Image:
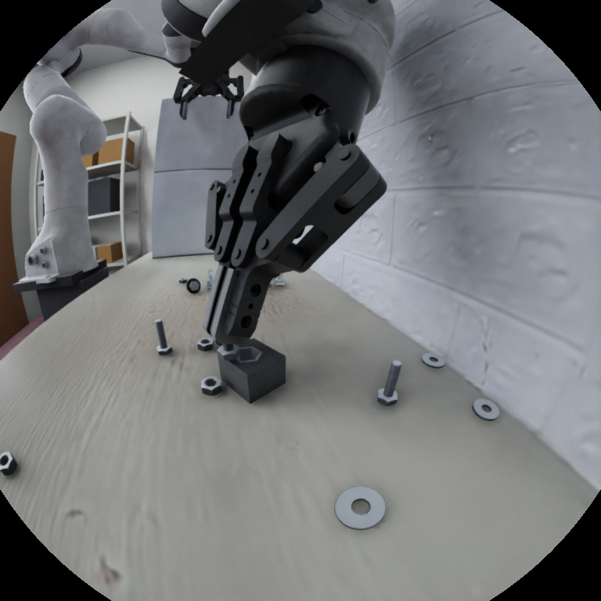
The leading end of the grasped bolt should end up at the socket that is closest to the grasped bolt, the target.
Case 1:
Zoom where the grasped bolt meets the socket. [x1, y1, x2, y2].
[190, 310, 290, 410]
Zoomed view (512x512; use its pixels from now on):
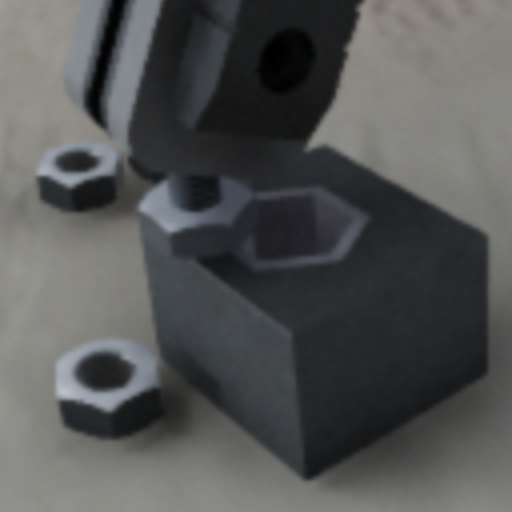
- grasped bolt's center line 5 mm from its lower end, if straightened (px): [196, 192]
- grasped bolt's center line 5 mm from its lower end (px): [195, 192]
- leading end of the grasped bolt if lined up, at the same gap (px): [288, 213]
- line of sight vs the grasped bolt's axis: 59°
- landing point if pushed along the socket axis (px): [201, 244]
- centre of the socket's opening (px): [289, 226]
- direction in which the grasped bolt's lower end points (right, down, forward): [-0.02, 0.95, 0.32]
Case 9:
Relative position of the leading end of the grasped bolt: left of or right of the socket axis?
left
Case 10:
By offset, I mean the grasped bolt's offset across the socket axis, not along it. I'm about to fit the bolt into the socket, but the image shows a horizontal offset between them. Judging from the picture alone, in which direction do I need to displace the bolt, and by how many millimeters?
Right, 10.1 mm.
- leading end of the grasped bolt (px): [200, 231]
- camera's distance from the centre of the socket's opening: 14.4 cm
